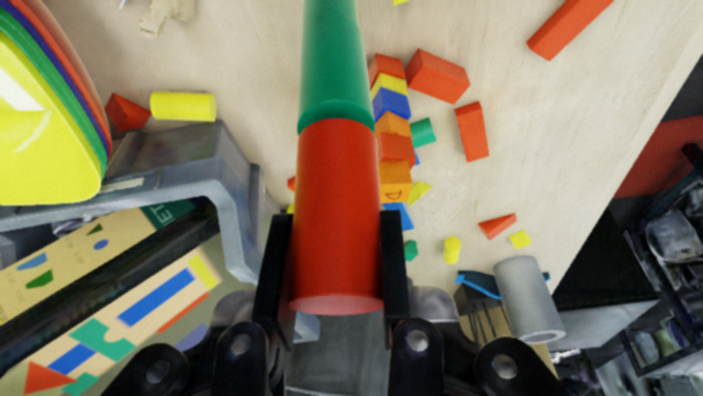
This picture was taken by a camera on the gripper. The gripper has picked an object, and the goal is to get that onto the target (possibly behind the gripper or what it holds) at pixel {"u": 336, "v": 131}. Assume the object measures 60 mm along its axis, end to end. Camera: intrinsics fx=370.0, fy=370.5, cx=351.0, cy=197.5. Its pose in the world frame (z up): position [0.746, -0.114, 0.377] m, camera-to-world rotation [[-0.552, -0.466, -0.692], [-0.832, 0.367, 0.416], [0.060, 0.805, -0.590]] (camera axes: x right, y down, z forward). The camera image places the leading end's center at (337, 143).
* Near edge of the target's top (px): (334, 100)
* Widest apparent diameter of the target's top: 78 px
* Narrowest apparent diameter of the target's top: 57 px
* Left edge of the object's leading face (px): (298, 143)
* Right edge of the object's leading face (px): (376, 142)
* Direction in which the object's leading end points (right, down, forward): [-0.02, -0.88, 0.47]
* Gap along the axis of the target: 4.2 mm
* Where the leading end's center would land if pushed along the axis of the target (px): (337, 135)
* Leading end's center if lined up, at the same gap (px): (336, 139)
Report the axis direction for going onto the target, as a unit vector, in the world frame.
[0.00, 0.00, -1.00]
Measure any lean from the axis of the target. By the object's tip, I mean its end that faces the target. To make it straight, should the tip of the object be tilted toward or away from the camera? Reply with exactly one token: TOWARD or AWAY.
AWAY
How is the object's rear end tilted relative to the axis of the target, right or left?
Left
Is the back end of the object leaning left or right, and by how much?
Left, 3°
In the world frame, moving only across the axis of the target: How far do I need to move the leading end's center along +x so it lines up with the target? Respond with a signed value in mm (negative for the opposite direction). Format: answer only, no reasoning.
1.6
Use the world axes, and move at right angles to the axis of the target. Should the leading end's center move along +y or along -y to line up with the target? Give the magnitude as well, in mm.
-y, 0.8 mm
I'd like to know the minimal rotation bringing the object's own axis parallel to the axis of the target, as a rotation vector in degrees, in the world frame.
[7, 6, 0]
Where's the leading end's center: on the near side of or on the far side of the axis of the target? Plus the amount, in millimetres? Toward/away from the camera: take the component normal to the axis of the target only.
Far side, 1.8 mm
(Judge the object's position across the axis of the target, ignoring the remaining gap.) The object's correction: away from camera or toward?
Toward the camera.
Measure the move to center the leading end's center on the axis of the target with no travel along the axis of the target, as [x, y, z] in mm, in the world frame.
[1.6, -0.8, 0.0]
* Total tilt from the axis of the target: 9°
